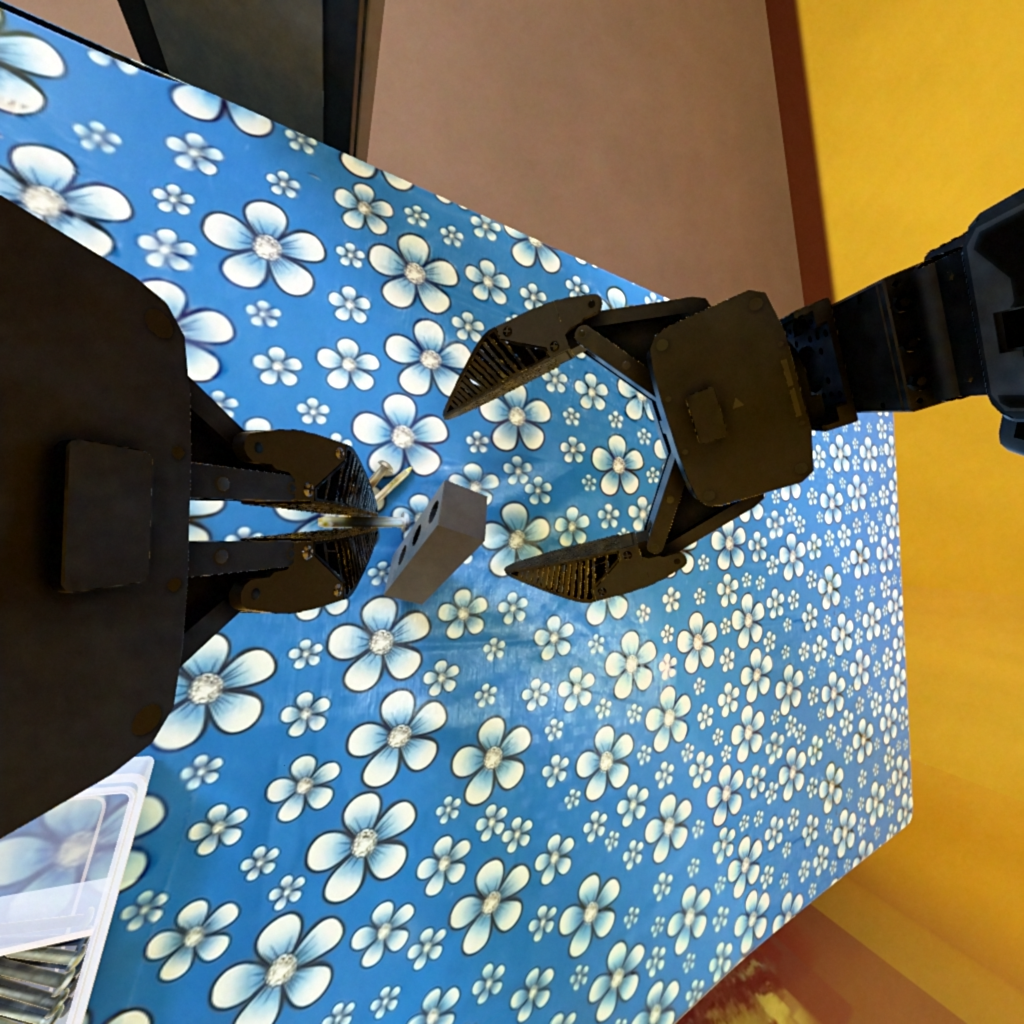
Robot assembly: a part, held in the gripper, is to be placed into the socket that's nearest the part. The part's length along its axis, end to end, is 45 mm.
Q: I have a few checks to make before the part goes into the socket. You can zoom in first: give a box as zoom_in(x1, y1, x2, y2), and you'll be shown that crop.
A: zoom_in(330, 440, 480, 590)
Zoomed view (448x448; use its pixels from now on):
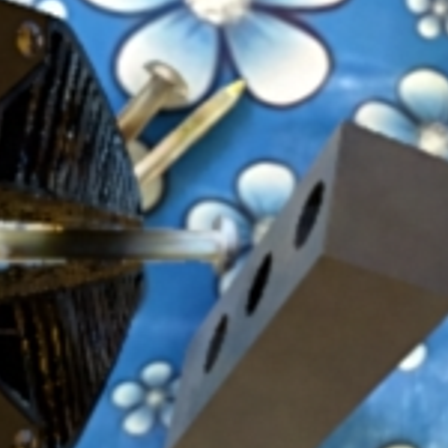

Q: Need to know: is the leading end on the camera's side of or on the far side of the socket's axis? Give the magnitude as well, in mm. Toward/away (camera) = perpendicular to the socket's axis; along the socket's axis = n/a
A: Hard to tell from this view: probably between 8.0 mm to the camera's side and 3.0 mm to the far side. I'd look again from closer, or from another side.

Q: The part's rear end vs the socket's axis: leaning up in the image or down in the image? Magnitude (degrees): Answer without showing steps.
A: Down, 18 degrees

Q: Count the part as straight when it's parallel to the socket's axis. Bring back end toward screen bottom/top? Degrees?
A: Toward screen top, 18°

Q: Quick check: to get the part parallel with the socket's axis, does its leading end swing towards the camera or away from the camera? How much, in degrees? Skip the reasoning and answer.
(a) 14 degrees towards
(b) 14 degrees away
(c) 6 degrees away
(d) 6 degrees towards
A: d

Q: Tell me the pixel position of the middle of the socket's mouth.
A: (259, 284)

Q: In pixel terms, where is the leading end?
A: (236, 245)

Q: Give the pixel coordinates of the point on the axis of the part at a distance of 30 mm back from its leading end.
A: (63, 245)

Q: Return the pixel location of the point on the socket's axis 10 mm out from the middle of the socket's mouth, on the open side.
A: (207, 267)

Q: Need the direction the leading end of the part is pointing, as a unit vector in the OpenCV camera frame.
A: [0.85, 0.01, 0.52]

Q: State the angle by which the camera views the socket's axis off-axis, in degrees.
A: 78 degrees

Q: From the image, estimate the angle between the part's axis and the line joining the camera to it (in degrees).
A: 74 degrees

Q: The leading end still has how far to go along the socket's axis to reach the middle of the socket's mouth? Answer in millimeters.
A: 6.3 mm

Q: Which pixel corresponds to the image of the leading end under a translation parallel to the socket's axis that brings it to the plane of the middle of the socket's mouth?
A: (268, 255)

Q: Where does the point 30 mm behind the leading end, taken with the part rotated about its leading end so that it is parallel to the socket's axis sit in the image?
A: (72, 190)

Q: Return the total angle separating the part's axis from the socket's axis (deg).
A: 19 degrees
